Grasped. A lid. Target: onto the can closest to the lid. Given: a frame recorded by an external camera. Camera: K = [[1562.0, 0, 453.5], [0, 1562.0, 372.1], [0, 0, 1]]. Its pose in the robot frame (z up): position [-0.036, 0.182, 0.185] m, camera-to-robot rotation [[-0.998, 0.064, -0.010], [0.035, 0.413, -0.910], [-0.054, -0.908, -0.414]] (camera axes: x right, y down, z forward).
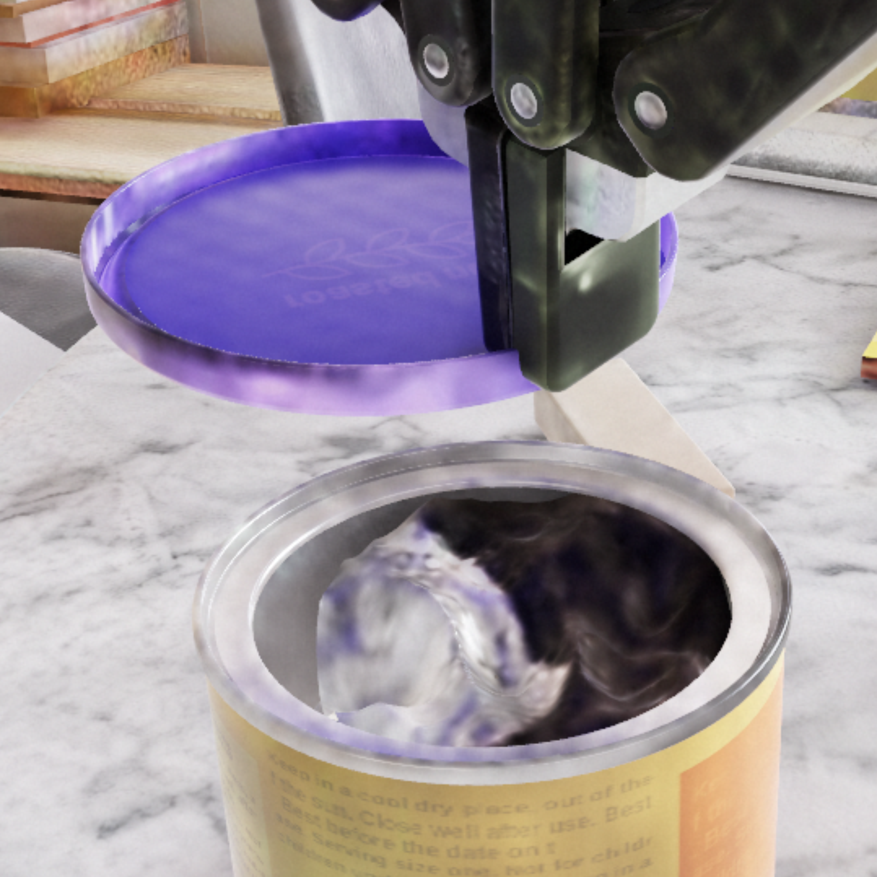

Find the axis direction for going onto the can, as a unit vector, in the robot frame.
[0.00, 0.00, -1.00]
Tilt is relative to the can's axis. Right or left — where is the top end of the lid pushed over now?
It is pushed over to the right.
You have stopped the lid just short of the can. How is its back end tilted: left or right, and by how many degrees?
Right, 2°
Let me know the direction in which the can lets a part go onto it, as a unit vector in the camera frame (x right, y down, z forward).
[0.05, 0.91, 0.41]
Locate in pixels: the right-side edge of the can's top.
[786, 553]
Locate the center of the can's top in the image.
[489, 574]
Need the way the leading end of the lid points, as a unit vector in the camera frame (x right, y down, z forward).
[0.01, 0.87, 0.49]
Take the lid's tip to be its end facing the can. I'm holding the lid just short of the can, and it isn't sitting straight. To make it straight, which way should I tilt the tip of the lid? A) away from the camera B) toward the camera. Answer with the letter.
B
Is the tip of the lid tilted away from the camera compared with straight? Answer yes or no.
yes
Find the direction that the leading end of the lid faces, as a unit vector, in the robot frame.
[0.04, -0.09, -1.00]
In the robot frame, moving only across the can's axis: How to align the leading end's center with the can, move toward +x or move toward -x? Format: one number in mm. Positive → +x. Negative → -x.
-13
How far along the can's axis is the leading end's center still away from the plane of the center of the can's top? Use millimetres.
38 mm
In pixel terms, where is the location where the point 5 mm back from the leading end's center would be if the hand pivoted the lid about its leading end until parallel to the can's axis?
[380, 242]
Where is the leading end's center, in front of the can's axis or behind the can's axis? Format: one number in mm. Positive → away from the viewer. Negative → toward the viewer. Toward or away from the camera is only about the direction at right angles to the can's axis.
25
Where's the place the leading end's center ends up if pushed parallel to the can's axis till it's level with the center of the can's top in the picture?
[399, 494]
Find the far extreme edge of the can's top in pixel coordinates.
[473, 439]
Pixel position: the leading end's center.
[382, 273]
